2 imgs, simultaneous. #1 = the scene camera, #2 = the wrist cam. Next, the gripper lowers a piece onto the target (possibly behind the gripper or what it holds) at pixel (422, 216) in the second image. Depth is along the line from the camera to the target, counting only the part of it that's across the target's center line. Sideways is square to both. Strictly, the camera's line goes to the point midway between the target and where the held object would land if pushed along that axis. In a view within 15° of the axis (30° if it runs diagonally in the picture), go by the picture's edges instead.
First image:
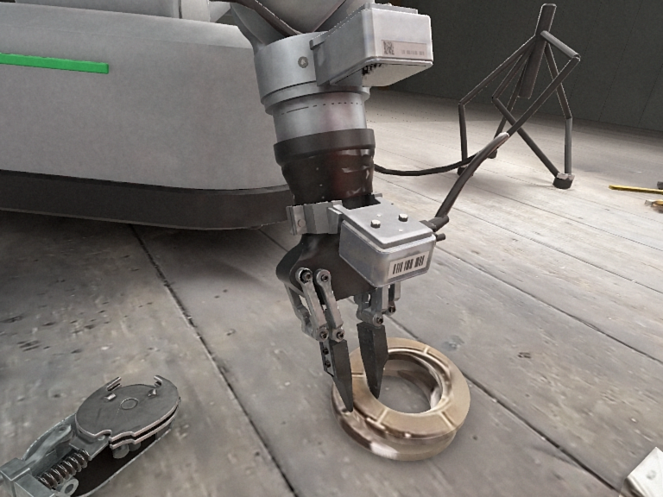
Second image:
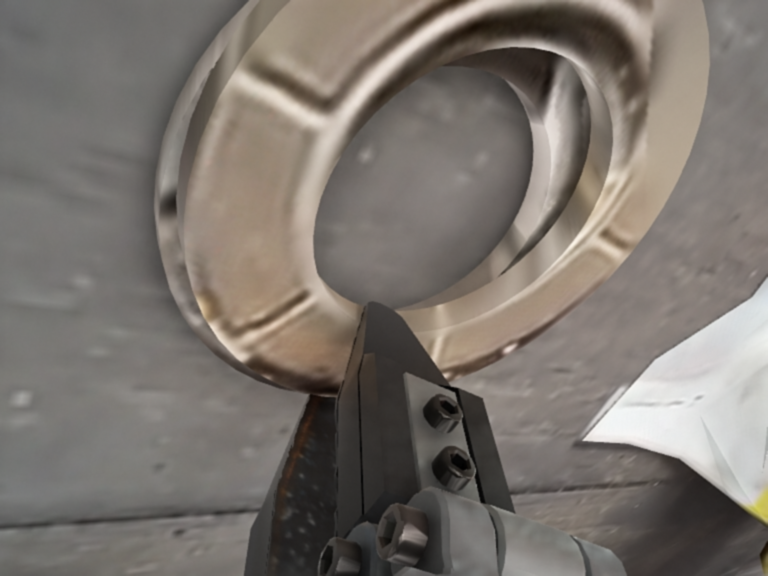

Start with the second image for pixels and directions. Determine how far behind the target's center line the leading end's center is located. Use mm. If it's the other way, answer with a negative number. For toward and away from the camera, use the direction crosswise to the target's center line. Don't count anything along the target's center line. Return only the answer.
-4.0
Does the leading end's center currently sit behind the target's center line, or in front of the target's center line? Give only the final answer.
In front
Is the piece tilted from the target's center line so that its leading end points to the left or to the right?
Right
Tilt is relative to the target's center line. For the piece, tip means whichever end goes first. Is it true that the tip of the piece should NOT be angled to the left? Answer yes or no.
no
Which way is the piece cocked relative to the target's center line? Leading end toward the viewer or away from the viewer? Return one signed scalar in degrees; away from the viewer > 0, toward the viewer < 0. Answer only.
-3
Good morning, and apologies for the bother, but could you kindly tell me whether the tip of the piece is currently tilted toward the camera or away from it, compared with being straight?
Toward
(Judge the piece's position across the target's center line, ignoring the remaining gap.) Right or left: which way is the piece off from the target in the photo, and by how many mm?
Right, 7.7 mm
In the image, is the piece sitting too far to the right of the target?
Yes
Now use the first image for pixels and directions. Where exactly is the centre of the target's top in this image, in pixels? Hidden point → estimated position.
[394, 396]
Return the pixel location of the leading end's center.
[402, 387]
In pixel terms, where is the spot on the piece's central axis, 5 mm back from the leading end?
[403, 382]
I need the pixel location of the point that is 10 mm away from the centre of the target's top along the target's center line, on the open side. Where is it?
[396, 387]
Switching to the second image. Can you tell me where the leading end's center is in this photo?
[454, 192]
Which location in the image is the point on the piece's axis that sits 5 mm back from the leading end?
[466, 207]
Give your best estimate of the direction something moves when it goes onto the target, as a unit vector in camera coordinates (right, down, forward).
[-0.38, -0.60, 0.71]
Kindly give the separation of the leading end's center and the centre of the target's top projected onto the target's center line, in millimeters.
5.5 mm
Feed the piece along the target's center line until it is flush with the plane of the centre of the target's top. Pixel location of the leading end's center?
[441, 179]
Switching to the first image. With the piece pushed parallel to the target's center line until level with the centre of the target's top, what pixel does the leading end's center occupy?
[401, 392]
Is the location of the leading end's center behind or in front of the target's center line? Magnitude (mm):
Behind, 7.1 mm
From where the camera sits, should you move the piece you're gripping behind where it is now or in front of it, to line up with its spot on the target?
In front
